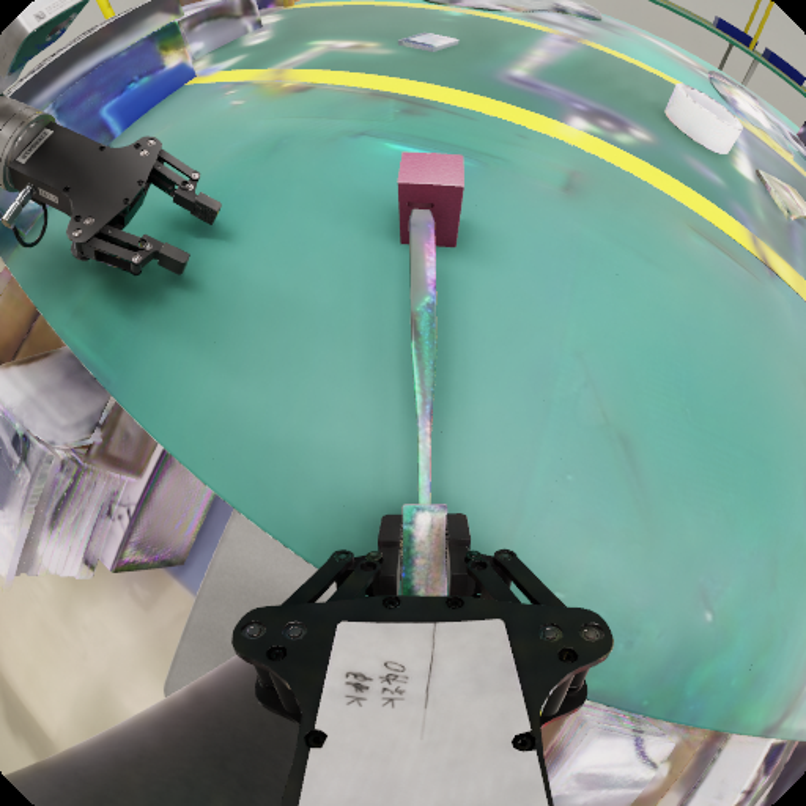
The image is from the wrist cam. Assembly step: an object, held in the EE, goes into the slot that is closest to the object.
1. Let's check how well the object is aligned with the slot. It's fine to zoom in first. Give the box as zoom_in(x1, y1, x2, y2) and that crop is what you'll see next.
zoom_in(360, 140, 520, 300)
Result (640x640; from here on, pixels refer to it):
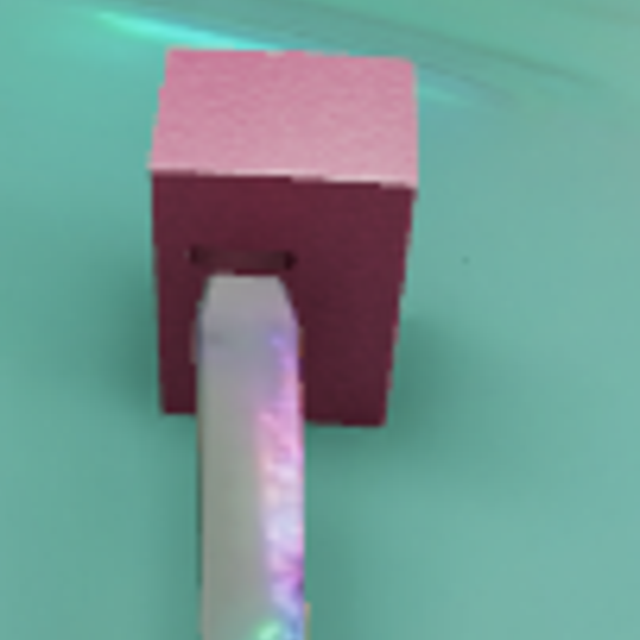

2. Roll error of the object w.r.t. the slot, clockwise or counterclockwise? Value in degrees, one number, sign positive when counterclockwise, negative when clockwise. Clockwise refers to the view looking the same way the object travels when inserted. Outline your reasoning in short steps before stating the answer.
Across its leading end, its midline runs from (204,277) to (285,283)
Matched to the slot, that would run from (204,280) to (286,280)
So it's rolled about 7° clockwise
So: -7

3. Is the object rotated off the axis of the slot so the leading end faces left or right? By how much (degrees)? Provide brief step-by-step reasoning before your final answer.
Leading end at (245,280)
50 mm back along its center line: (252,600)
If it were straight, that would be at (219,580)
The difference has a component of 35.5 px right
At about 8.99 px/mm, that's 35.5 / 8.99 = 3.9 mm
Its rear end leans asin(3.9 / 50) = 4° that way, so its leading end points left
So: left, 4 deg

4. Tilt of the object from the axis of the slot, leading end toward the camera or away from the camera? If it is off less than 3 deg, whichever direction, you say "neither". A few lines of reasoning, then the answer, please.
If it were straight, the object would be seen about 42° from end-on
It's seen about 47° from end-on
Its rear end leans 47 - 42 = 5° away from the camera, so its leading end points toward the camera
So: toward

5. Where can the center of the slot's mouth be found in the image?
(240,258)

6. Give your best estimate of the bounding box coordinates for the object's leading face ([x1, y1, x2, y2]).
[204, 273, 285, 287]

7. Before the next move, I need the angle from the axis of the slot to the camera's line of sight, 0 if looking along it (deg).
42 deg

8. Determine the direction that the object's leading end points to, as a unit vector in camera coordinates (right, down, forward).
[0.01, -0.97, 0.24]

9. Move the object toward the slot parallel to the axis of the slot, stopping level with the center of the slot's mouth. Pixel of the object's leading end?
(248,247)

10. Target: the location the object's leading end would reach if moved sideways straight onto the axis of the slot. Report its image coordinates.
(237,291)

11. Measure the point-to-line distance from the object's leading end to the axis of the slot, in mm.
2.3 mm
